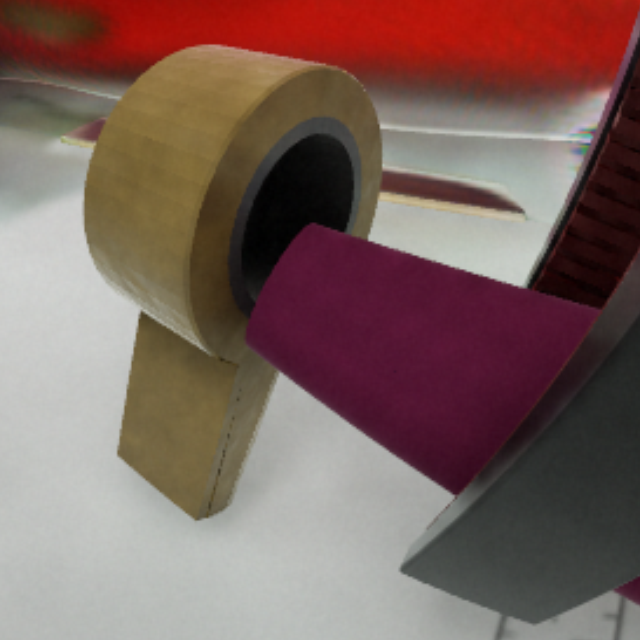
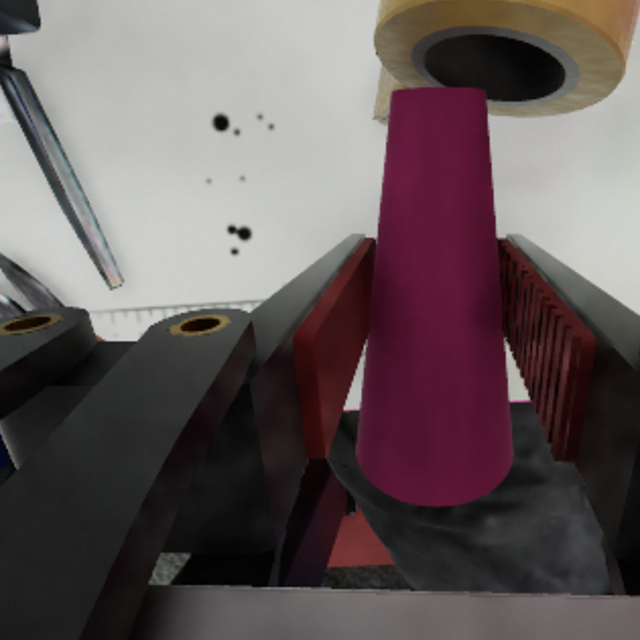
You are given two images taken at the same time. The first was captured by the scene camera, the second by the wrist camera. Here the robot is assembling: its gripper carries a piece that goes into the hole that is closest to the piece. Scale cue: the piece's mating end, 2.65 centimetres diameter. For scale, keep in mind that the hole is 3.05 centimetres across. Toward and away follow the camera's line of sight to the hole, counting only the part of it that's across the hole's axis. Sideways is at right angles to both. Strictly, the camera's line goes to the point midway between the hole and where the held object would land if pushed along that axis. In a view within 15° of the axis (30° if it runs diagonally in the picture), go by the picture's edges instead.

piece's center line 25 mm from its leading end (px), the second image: (437, 203)
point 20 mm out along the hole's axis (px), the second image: (474, 167)
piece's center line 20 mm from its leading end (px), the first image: (399, 345)
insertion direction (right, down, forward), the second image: [0.18, -0.97, -0.14]
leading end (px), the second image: (438, 91)

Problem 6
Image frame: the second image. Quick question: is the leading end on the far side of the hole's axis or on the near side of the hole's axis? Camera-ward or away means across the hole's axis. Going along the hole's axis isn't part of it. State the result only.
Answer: far side
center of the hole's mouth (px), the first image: (303, 223)
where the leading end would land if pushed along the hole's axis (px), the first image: (261, 275)

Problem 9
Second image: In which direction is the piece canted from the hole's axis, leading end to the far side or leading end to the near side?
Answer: near side

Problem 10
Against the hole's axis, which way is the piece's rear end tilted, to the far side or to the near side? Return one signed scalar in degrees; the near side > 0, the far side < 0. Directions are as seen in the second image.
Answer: -15.8
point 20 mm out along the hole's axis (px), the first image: (410, 263)
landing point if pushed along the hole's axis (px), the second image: (441, 71)

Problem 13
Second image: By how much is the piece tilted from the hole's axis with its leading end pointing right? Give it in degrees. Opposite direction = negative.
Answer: -10.3

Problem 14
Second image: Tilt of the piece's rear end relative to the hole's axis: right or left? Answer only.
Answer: right
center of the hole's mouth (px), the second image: (492, 73)
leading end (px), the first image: (282, 285)
